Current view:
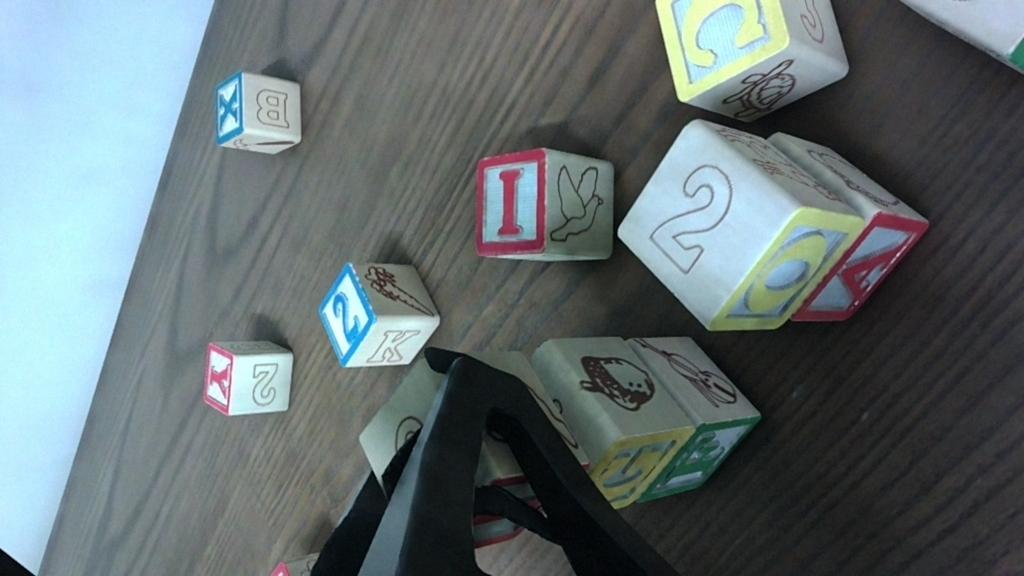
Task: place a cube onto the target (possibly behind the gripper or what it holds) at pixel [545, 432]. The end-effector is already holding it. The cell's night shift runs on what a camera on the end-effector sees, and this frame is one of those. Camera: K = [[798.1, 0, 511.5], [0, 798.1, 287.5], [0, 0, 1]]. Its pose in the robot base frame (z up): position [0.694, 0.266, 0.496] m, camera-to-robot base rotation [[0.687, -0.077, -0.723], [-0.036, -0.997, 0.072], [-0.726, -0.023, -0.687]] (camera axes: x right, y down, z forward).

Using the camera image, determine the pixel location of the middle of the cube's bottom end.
(520, 444)
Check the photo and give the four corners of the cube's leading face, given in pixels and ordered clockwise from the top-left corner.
(525, 351), (595, 463), (515, 538), (456, 429)
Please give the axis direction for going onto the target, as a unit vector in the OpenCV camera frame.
[0.73, 0.02, 0.69]
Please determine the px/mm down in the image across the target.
4.5
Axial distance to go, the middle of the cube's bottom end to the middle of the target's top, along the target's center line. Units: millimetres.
7 mm
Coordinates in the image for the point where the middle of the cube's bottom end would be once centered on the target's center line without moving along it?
(524, 435)
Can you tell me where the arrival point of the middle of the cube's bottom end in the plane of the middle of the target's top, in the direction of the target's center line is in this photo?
(541, 441)
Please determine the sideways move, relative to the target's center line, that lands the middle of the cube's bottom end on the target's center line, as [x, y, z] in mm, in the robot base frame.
[1.3, 2.2, 0.0]
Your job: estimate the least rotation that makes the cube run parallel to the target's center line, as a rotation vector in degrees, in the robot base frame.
[1, -4, 0]
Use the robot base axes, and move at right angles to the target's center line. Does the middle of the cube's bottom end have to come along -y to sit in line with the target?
No
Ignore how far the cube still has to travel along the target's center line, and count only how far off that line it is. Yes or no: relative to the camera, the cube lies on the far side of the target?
Yes
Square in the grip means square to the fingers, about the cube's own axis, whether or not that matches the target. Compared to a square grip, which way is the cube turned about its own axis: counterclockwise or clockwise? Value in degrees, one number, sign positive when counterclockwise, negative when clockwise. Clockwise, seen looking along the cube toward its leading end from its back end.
+1
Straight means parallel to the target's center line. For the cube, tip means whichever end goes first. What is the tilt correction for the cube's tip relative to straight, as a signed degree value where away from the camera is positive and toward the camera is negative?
-4°
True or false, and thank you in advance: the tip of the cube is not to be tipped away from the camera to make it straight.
True
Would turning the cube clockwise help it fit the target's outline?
No.
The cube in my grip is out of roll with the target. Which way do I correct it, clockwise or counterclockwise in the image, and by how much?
Counterclockwise, by 5°.
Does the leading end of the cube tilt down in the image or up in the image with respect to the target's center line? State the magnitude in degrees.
Down, 1°
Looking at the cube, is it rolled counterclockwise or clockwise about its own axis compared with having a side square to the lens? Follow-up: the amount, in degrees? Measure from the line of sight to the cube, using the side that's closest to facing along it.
Counterclockwise, 30°
